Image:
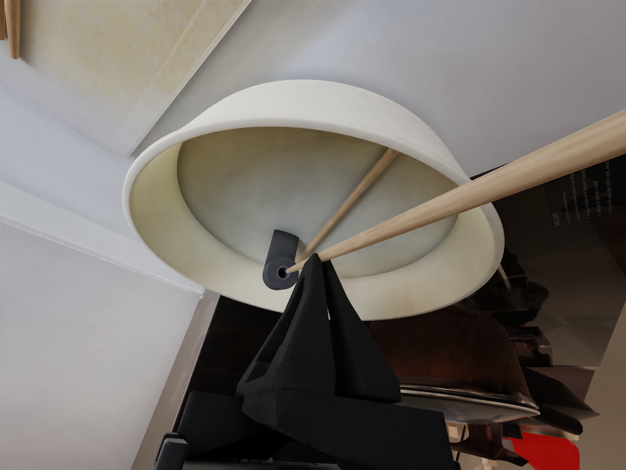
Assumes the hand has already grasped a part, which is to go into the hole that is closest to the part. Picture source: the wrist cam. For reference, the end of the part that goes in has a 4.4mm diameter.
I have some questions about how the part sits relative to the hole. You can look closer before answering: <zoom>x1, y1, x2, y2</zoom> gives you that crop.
<zoom>230, 220, 330, 320</zoom>
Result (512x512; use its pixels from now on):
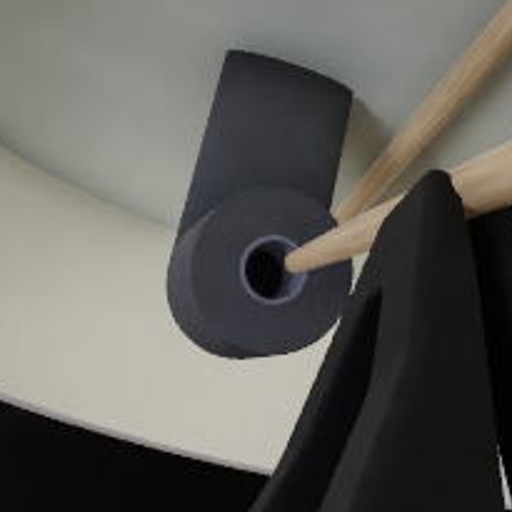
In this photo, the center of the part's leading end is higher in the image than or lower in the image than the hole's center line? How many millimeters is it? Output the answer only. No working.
0.1 mm lower
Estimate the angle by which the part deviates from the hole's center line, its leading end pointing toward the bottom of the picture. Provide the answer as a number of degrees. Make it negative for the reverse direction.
2
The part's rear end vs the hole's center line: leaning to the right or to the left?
right
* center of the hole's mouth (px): [273, 269]
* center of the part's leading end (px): [292, 263]
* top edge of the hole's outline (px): [274, 239]
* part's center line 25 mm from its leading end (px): [343, 242]
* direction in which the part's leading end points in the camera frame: [-0.40, 0.26, 0.88]
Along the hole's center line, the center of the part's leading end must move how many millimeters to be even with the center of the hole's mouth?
Can't tell exactly from nearly end-on: probably 7 to 30 mm. A side view would help.
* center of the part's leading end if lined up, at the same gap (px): [290, 262]
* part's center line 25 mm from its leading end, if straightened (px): [332, 247]
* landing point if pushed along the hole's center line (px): [275, 270]
